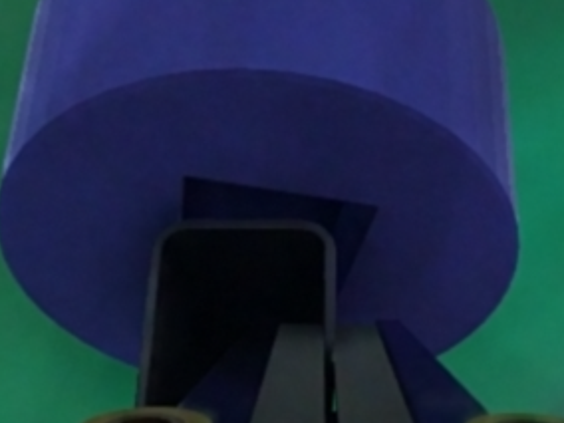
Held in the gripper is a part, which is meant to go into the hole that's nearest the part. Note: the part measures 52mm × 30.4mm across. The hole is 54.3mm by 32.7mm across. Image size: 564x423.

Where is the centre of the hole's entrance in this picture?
(257, 285)
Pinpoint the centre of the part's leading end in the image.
(255, 303)
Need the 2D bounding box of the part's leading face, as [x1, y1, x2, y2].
[167, 218, 323, 364]
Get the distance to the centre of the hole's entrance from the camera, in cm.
14.8 cm
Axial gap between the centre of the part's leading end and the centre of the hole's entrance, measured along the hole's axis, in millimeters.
2.0 mm
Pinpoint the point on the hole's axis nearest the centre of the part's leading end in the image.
(257, 294)
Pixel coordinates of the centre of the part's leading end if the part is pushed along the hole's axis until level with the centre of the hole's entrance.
(256, 294)
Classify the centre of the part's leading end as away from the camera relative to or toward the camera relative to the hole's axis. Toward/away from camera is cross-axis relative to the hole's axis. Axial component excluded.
Away
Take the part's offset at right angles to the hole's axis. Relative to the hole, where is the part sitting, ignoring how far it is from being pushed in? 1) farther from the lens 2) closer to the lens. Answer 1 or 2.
1
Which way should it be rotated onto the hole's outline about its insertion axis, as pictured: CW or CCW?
CW
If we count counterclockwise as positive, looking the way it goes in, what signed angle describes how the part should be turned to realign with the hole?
-12°
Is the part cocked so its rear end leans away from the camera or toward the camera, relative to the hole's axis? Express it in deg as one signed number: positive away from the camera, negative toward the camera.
1
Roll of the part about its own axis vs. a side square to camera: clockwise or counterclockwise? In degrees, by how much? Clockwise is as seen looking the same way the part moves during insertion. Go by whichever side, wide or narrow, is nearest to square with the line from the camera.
Counterclockwise, 6°
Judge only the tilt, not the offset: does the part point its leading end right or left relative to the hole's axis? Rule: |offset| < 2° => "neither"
neither
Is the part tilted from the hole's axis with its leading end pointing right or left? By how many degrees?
0°
